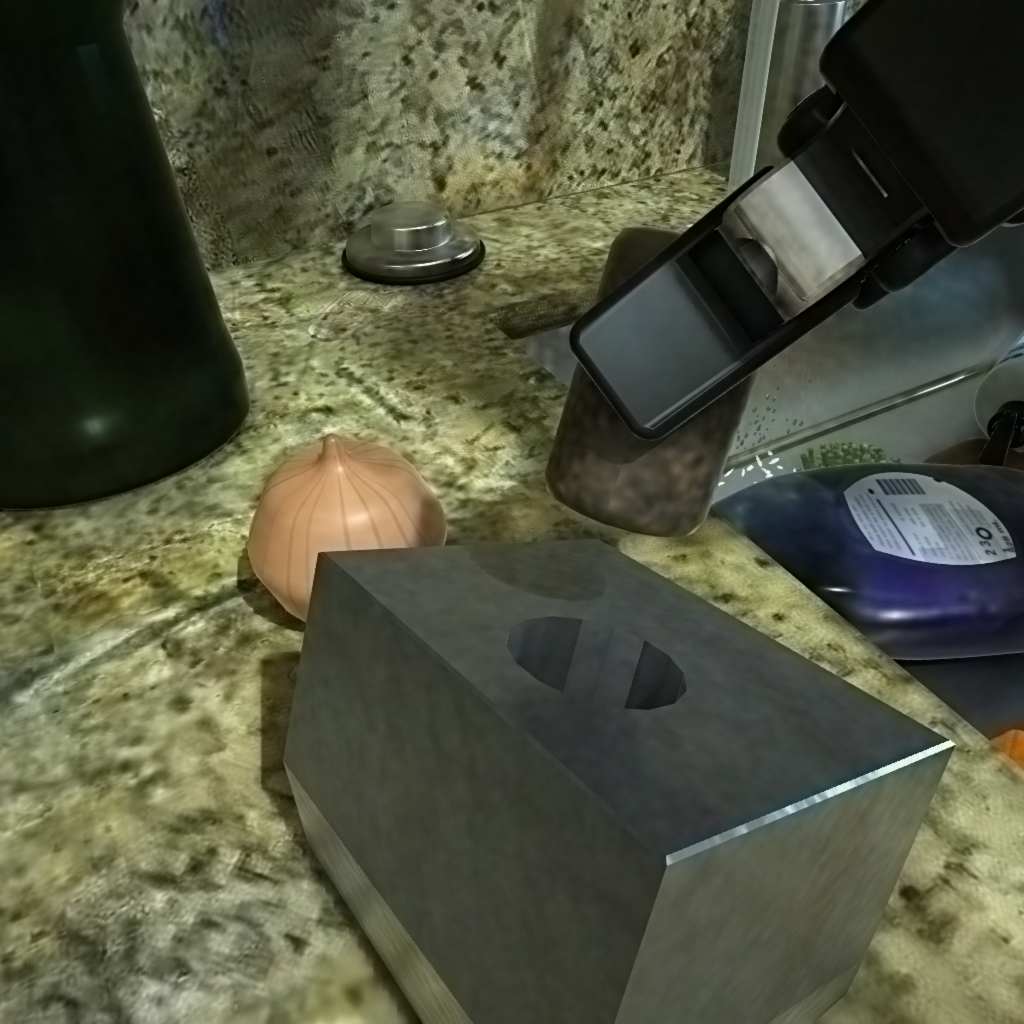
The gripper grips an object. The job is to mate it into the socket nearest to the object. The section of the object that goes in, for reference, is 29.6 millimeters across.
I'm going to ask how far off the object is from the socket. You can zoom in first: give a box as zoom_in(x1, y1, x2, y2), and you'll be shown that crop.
zoom_in(380, 390, 750, 760)
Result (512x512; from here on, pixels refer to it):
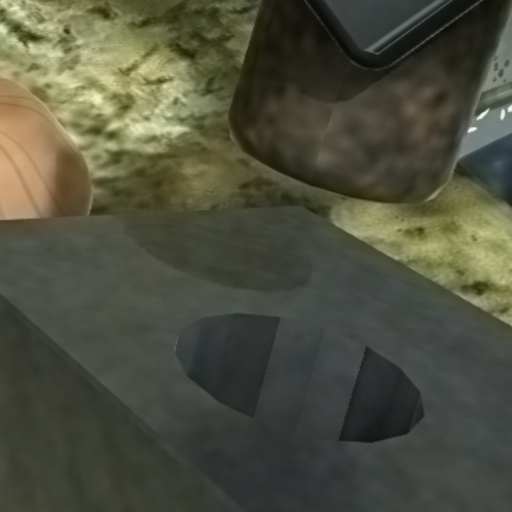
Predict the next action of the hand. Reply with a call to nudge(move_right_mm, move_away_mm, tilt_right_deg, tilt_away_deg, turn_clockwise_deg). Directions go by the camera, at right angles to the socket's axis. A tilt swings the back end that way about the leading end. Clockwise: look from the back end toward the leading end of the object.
nudge(3.1, -10.6, -2, -1, 0)
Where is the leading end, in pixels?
(329, 171)
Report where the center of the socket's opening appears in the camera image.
(299, 372)
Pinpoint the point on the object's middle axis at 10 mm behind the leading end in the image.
(352, 98)
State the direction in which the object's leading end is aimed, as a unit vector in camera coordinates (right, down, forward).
[-0.26, 0.93, 0.27]
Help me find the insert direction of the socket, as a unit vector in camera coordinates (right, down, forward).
[-0.22, 0.93, 0.29]
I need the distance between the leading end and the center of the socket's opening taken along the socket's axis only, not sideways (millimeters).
24 mm
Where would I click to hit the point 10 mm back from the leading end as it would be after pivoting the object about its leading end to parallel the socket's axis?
(349, 98)
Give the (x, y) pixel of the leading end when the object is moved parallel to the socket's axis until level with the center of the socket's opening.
(285, 333)
